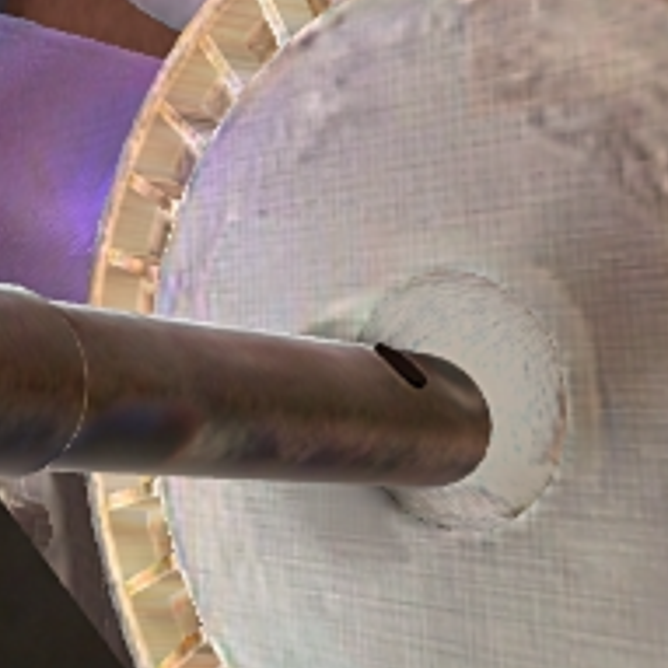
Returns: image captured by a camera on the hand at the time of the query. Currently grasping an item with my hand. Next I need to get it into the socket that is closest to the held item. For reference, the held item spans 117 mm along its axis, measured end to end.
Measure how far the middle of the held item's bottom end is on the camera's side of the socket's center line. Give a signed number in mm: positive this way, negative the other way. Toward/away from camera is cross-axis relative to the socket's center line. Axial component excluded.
1.7

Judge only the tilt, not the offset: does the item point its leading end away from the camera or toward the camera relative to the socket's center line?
away

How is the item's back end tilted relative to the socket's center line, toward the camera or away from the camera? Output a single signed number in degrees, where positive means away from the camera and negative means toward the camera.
-19
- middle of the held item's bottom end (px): (421, 419)
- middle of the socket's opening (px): (449, 398)
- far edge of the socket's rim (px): (348, 389)
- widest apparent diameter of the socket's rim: 264 px
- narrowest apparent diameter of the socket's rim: 215 px
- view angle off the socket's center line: 43°
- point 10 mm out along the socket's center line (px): (373, 391)
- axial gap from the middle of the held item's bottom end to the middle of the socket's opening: 5.5 mm
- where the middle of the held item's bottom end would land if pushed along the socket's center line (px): (463, 423)
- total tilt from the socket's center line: 19°
